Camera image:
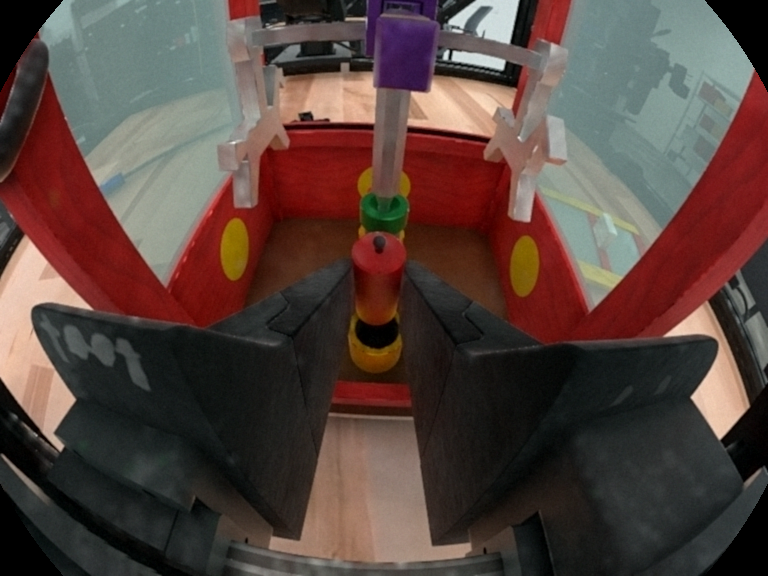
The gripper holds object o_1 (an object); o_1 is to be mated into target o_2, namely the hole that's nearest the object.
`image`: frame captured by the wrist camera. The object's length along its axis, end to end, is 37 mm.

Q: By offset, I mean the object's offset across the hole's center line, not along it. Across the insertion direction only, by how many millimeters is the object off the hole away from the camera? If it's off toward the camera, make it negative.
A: +6.6 mm
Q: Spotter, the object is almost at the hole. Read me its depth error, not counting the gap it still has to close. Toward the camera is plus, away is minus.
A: -6.6 mm
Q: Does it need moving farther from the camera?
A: No.
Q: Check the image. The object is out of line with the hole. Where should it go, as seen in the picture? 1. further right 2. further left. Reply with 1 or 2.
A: 1
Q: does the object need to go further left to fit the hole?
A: no
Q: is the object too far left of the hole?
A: yes
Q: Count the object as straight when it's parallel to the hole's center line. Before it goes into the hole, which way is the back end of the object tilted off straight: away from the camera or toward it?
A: The back end is tilted 5° toward the camera.
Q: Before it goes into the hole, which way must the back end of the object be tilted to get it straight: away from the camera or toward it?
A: The back end must be tilted 5° away from the camera.
